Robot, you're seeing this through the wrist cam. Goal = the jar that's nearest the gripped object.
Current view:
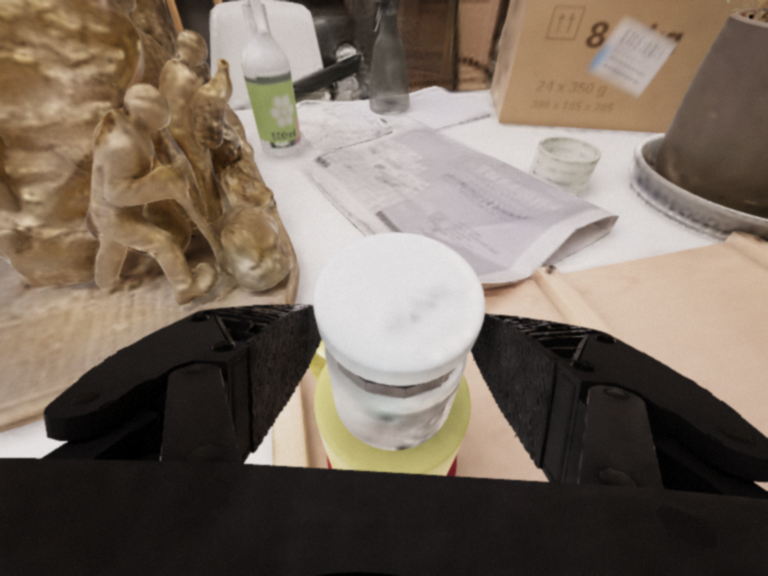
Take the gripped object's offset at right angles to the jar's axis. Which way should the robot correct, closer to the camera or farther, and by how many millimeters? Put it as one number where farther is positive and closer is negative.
-1 mm
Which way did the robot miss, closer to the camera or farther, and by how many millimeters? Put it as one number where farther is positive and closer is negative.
+1 mm
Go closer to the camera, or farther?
Closer.
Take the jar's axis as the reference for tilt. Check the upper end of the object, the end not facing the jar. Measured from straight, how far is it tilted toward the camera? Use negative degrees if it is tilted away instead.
6°
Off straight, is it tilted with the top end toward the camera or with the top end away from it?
Top toward
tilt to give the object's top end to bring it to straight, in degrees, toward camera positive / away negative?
-6°
